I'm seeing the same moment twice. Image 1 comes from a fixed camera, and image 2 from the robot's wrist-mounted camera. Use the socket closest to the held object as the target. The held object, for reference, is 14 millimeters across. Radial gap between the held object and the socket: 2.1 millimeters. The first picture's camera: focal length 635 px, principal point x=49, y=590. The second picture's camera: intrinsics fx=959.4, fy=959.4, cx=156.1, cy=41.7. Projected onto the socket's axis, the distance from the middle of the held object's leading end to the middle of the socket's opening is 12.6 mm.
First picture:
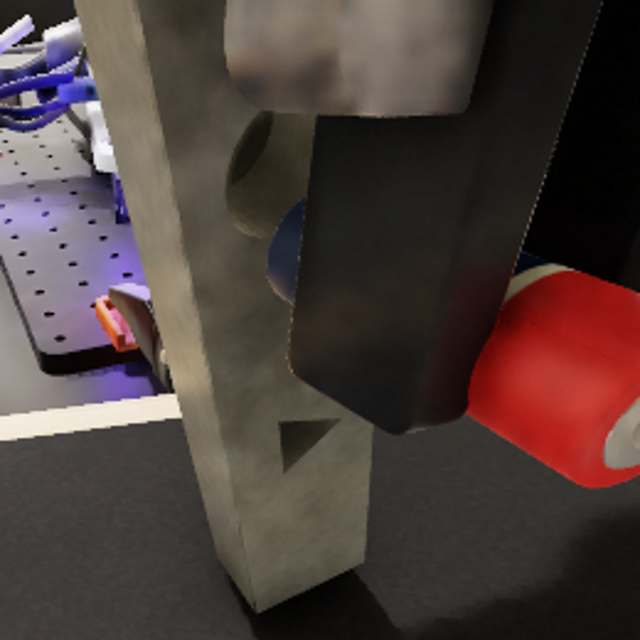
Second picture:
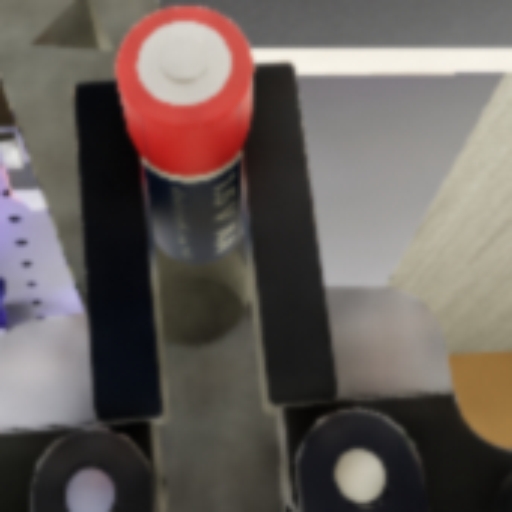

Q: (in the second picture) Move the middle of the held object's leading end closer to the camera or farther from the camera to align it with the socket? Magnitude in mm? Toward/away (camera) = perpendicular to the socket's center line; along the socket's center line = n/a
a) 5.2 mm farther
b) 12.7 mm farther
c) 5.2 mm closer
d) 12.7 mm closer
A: c
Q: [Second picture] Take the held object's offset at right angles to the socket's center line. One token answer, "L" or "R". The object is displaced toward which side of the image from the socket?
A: R
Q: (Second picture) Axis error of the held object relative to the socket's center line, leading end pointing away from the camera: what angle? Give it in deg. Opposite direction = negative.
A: 6
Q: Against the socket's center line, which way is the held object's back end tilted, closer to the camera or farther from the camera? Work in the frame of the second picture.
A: closer
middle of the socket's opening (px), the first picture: x=285, y=168
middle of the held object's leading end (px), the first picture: x=311, y=245
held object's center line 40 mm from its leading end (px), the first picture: x=561, y=368
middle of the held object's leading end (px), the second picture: x=197, y=219
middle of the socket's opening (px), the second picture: x=190, y=286
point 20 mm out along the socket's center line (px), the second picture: x=183, y=233
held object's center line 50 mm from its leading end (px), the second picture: x=184, y=60
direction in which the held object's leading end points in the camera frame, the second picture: [0.06, 0.48, 0.87]
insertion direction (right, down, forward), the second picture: [0.08, 0.57, 0.82]
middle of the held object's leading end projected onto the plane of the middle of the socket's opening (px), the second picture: x=200, y=252
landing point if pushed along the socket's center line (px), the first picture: x=264, y=211
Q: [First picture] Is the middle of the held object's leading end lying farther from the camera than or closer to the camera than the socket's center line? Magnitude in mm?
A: farther, 1.0 mm
